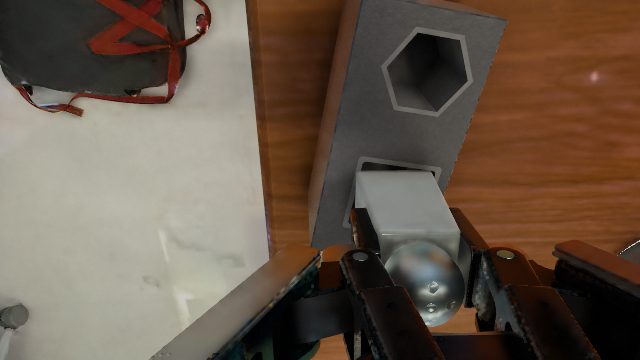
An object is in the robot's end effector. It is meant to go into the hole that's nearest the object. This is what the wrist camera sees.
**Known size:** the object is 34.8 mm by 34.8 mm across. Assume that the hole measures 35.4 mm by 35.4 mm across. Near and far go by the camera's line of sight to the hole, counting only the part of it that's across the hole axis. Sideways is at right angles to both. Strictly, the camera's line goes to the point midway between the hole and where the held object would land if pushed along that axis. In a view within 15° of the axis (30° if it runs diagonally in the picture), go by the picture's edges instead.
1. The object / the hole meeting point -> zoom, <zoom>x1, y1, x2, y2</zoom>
<zoom>220, 50, 530, 360</zoom>
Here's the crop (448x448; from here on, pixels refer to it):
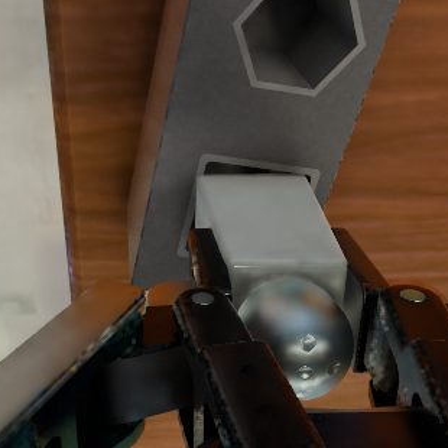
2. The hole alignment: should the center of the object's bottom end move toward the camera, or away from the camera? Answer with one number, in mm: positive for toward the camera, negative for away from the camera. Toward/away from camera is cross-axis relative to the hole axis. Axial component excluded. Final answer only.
0.0
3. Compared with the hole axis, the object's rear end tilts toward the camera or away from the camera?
Toward
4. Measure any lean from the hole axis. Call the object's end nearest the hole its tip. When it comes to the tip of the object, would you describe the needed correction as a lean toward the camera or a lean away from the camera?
Toward
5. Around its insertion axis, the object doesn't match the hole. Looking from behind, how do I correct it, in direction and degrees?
Clockwise by 10°
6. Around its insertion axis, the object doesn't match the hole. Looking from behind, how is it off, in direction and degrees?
Counter-clockwise by 10°
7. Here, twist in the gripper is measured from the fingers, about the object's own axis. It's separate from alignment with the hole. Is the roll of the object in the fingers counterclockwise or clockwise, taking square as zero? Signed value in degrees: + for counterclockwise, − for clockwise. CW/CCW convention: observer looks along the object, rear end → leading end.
-1
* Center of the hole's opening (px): (246, 214)
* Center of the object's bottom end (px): (248, 223)
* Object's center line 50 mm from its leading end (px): (277, 301)
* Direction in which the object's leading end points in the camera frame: [0.01, -0.33, 0.94]
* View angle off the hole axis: 34 degrees
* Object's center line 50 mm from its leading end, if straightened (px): (285, 327)
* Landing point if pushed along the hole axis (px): (245, 215)
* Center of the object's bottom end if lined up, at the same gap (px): (249, 222)
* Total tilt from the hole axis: 10 degrees
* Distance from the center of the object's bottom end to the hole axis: 0.5 mm
